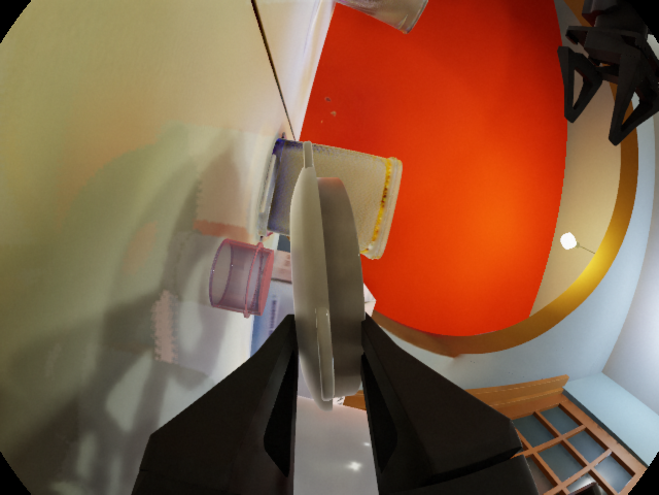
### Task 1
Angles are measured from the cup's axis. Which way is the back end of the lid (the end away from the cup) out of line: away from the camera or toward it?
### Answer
Toward it
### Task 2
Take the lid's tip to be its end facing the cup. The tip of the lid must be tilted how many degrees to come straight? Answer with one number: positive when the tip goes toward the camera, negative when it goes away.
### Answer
+3°
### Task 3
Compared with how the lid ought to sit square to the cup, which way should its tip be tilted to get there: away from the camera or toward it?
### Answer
Toward it
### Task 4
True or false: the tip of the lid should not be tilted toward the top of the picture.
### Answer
False
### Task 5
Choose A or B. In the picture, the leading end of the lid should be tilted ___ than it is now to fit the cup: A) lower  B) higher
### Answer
B
